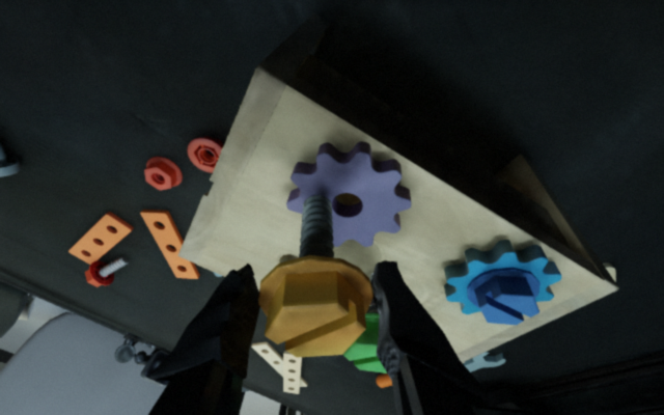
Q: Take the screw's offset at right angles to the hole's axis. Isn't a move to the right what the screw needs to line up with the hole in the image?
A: Yes
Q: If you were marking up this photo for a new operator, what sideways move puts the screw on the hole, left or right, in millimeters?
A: Right, 12.1 mm
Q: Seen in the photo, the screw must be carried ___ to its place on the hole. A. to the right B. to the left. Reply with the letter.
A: A
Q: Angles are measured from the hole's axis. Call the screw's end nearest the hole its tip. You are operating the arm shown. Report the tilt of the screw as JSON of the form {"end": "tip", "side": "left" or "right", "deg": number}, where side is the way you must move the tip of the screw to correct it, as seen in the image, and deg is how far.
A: {"end": "tip", "side": "right", "deg": 7}
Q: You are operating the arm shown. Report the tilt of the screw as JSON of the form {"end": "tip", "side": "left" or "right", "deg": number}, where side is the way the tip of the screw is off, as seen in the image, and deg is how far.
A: {"end": "tip", "side": "left", "deg": 7}
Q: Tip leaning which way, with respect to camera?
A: Away from the camera.
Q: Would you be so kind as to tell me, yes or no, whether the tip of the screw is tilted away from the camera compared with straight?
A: Yes
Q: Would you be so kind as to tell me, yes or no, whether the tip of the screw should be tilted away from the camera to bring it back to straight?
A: No
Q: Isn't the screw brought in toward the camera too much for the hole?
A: Yes
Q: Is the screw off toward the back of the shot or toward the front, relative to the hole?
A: Toward the front
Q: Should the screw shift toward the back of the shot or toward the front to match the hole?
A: Toward the back
